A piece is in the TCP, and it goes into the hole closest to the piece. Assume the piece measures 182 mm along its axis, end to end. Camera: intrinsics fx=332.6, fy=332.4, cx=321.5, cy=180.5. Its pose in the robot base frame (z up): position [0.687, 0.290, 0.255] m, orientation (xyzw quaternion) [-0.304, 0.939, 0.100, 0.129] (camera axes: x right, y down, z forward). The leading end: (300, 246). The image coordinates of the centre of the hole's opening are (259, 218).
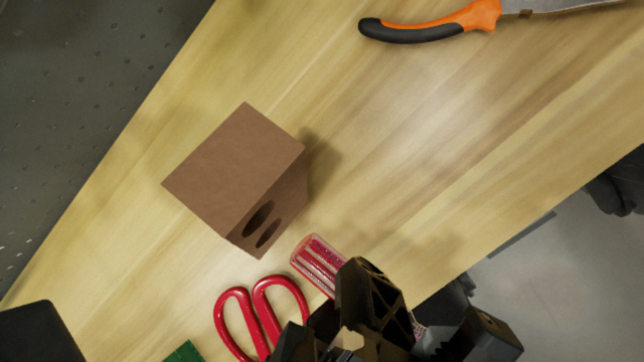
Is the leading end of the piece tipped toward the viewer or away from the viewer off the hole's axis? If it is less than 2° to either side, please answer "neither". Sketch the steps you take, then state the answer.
If it were straight, the piece would be seen about 84° from end-on
It's seen about 76° from end-on
Its back end leans 84 - 76 = 8° toward the viewer, so its leading end points away from the viewer
Answer: Away

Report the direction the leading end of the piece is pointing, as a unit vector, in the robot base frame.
[0.99, 0.05, -0.11]

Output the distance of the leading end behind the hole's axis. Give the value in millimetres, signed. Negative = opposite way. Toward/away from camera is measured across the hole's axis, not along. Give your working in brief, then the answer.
Leading end at (300, 246), hole at (259, 218)
Gap along the axis ≈ 27.1 mm
Pushed straight in, it lands at (262, 215)
Its miss has a component of 0.7 px away from the viewer
Scale that way ≈ 0.46 px/mm
Offset = 0.7 / 0.46 = 1.5 mm
Answer: +1.5

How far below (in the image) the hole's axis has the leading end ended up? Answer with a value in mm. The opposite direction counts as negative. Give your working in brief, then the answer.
Leading end at (300, 246), hole at (259, 218)
Gap along the axis ≈ 27.1 mm
Pushed straight in, it lands at (262, 215)
Its miss has a component of 4.5 px toward the top of the picture
Scale that way ≈ 1.85 px/mm
Offset = 4.5 / 1.85 = 2.4 mm
Answer: -2.4

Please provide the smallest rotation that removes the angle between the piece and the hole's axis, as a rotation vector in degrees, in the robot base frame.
[0, -7, -3]

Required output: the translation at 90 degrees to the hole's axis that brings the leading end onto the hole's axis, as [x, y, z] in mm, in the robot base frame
[0.0, 1.5, 2.5]
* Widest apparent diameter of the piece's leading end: 39 px
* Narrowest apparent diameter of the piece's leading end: 9 px
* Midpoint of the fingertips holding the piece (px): (349, 276)
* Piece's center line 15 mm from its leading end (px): (321, 264)
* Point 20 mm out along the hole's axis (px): (287, 241)
